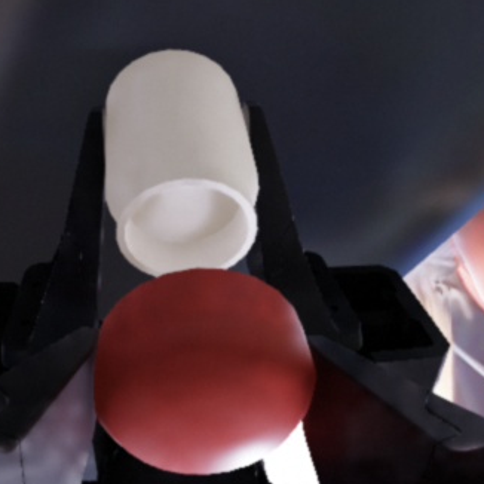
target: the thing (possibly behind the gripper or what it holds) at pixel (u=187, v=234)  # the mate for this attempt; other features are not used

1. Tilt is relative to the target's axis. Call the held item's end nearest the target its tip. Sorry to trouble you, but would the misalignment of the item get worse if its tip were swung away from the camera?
Yes
